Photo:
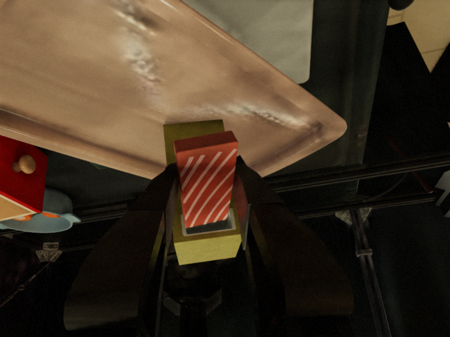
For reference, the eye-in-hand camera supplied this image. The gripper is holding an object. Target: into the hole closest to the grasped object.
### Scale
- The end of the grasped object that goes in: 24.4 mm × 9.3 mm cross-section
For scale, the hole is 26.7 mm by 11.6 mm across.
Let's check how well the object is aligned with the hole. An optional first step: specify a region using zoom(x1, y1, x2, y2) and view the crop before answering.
zoom(130, 130, 270, 270)
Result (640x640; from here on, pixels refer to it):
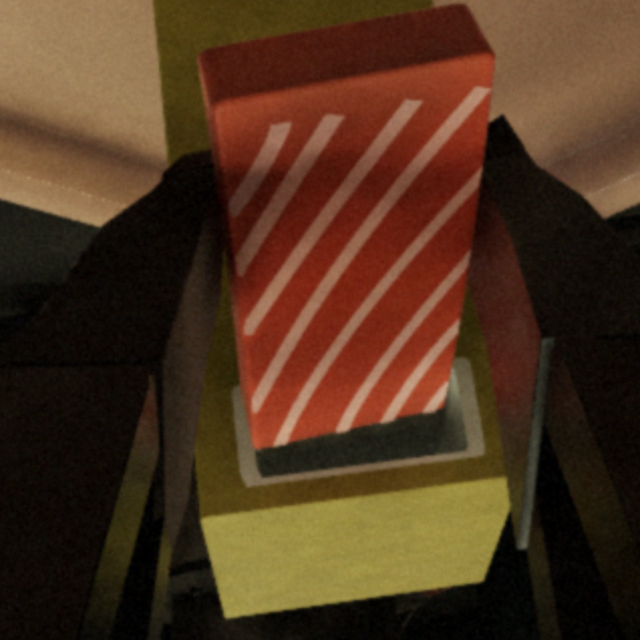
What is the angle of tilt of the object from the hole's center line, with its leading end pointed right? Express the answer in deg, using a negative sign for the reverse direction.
0.5
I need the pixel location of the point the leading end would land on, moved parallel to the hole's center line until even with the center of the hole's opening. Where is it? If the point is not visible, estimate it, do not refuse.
[342, 408]
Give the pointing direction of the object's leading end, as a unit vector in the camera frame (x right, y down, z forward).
[-0.05, 0.50, 0.87]
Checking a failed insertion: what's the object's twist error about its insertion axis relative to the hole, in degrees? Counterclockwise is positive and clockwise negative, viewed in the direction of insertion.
5.5°
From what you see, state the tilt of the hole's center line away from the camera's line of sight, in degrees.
18.9°
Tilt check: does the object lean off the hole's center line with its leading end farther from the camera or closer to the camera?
Closer
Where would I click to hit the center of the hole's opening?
[358, 420]
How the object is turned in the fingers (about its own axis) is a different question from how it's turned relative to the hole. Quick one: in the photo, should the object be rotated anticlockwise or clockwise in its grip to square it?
It should be rotated clockwise in its grip.
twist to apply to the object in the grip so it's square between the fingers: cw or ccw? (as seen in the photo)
cw
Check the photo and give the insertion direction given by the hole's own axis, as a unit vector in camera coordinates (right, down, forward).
[-0.06, 0.46, 0.88]
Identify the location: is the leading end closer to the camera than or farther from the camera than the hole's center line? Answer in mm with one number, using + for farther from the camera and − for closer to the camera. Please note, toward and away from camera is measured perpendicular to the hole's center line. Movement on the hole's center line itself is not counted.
1.5
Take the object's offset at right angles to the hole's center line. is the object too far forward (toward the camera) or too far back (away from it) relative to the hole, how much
too far back, 1.5 mm
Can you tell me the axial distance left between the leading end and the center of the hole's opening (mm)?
3.1 mm
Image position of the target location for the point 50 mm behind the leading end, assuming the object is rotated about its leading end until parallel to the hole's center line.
[347, 227]
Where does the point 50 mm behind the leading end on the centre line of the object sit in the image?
[344, 210]
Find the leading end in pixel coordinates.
[342, 400]
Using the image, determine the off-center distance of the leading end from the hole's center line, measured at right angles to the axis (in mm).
2.6 mm
